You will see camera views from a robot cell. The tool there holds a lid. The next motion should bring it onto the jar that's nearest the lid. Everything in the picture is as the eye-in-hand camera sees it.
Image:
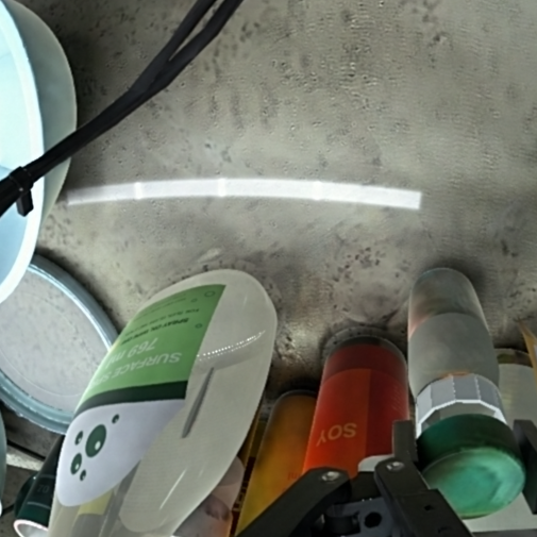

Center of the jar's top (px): (461, 431)
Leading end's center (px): (463, 453)
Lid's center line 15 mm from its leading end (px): (469, 483)
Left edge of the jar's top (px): (416, 437)
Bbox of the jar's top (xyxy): [416, 399, 506, 458]
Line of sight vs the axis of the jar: 50°
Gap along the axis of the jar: 12 mm
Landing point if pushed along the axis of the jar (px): (461, 430)
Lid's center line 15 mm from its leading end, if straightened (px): (467, 485)

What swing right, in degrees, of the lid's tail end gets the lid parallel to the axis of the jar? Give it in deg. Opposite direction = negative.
-2

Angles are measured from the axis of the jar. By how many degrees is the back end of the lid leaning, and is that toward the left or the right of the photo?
2°, toward the right.

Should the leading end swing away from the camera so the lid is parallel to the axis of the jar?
No

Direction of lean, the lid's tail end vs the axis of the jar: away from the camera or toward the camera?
Toward
